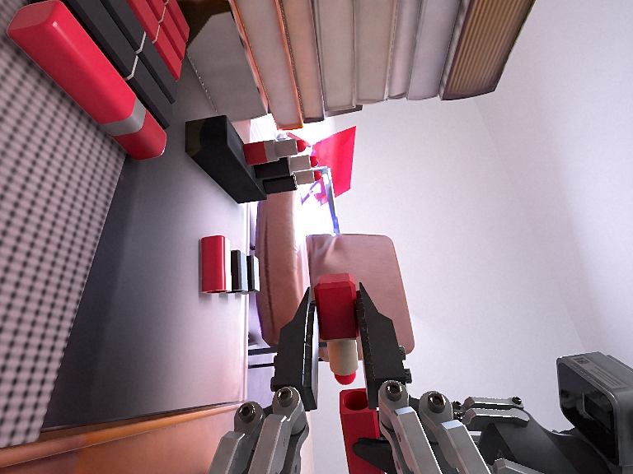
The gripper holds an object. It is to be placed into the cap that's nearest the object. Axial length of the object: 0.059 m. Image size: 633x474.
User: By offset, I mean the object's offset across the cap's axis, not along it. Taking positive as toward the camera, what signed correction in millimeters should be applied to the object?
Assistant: -9.5 mm
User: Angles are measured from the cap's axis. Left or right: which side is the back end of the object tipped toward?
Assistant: Right
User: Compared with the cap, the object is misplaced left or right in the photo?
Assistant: Left
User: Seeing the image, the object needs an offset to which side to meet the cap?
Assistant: The right
